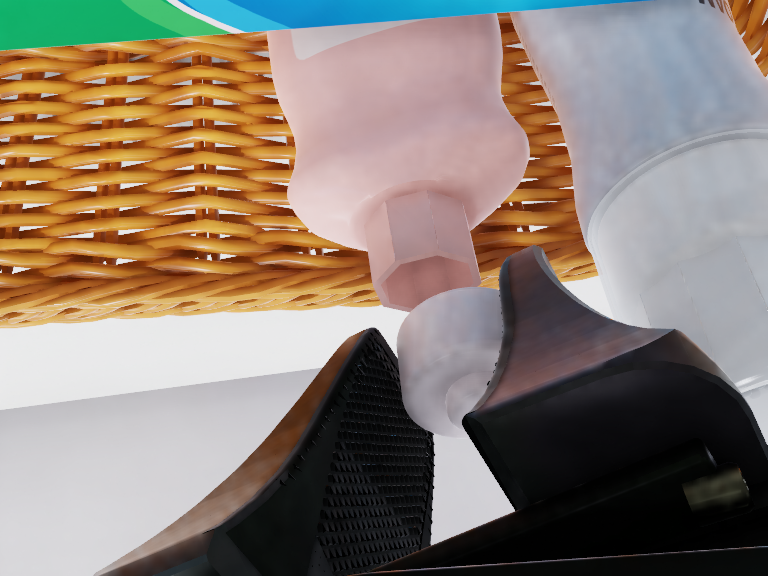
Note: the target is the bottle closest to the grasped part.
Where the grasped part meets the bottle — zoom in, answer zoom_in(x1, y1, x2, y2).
zoom_in(280, 150, 600, 470)
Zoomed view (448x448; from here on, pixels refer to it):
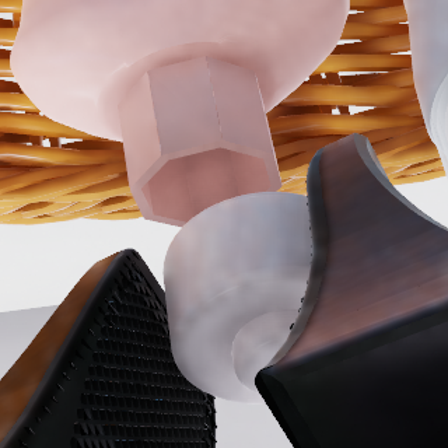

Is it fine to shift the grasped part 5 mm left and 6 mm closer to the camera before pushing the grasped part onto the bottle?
Not yet. Tilt the grasped part's rear end 13 degrees farther from the camera, pivoting on its leading end. Then make that move, and push it straight on.

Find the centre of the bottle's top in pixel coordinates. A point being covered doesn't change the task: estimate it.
[206, 187]

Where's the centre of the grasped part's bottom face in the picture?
[259, 257]

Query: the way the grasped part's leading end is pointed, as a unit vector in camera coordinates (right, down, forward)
[-0.07, -0.69, 0.72]

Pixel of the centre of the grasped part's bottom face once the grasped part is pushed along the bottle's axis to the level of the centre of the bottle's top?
[248, 204]
